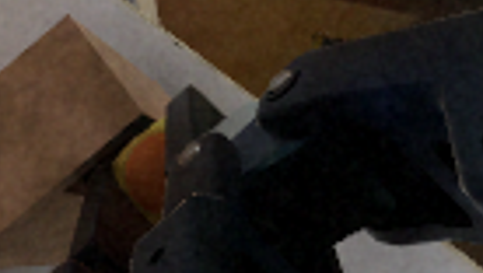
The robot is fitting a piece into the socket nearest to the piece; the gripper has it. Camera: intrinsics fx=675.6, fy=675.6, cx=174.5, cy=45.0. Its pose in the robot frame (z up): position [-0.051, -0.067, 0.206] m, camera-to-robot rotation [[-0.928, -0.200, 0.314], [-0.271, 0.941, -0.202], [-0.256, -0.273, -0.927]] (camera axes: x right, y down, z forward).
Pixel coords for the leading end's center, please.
(146, 139)
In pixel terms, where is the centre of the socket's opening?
(113, 167)
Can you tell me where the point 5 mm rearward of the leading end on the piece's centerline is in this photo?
(160, 157)
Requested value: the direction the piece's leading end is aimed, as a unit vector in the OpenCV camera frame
[-0.62, -0.74, 0.26]
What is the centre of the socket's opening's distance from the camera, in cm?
15.8 cm
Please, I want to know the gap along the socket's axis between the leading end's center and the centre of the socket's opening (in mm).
1.7
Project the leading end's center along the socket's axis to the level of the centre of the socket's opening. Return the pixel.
(141, 133)
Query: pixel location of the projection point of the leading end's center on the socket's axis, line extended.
(117, 173)
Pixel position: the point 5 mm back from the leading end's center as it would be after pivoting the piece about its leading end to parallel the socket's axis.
(159, 157)
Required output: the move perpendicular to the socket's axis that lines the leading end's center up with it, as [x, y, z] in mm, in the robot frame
[6.4, 8.7, -5.9]
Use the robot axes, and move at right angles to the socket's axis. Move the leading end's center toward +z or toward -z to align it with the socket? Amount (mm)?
Can't tell exactly from this view: somewhere between 11.0 mm -z and 1.0 mm -z. I'd look again from closer, or from another side.
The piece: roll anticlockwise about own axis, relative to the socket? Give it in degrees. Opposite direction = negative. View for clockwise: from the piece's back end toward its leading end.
-1
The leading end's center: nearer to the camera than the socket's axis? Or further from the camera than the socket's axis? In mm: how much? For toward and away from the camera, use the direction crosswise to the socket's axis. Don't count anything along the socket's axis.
Hard to tell from this view: probably between 11.0 mm nearer and 1.0 mm further. I'd look again from closer, or from another side.
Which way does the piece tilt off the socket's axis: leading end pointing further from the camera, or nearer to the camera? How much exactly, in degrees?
7° nearer
